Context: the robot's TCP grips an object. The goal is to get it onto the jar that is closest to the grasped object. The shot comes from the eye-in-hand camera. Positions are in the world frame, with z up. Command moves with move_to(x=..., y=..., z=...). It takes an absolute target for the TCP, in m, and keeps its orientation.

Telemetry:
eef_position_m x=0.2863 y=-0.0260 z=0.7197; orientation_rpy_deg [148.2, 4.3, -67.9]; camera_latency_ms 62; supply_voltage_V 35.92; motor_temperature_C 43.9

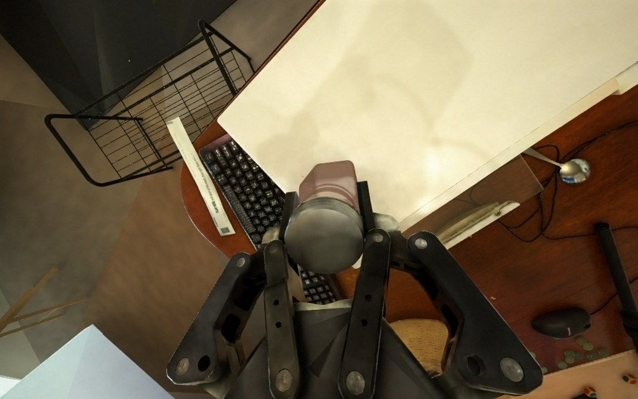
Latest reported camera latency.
62 ms
